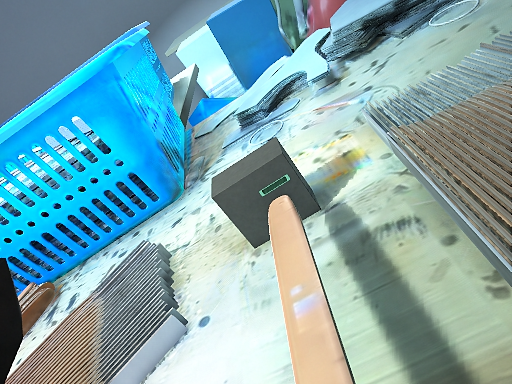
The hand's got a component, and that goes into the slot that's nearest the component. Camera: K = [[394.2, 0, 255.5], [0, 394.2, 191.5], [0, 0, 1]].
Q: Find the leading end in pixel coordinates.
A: (278, 199)

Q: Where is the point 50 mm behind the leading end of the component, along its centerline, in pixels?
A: (288, 237)

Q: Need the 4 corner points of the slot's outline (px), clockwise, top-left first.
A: (261, 190), (285, 176), (287, 180), (264, 194)

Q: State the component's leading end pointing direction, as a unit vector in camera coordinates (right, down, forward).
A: [-0.06, -0.43, 0.90]

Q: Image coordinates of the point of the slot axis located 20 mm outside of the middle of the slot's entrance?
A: (278, 198)

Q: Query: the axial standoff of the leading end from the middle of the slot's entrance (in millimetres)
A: 17.0 mm

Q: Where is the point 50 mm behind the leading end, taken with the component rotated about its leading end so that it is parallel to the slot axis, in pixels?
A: (290, 241)

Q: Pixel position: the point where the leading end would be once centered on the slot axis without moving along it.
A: (277, 196)

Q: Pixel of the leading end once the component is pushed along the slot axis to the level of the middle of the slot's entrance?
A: (275, 188)

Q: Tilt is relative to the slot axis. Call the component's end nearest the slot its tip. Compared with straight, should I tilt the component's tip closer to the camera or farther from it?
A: Closer to the camera.

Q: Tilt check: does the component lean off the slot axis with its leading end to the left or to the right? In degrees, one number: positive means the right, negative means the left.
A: +0.8

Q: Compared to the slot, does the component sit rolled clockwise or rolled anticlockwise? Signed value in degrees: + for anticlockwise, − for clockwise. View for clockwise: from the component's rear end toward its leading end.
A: -1.8

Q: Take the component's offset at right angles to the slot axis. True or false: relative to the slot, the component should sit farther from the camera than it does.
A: False

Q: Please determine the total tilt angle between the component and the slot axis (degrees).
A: 3.5 degrees
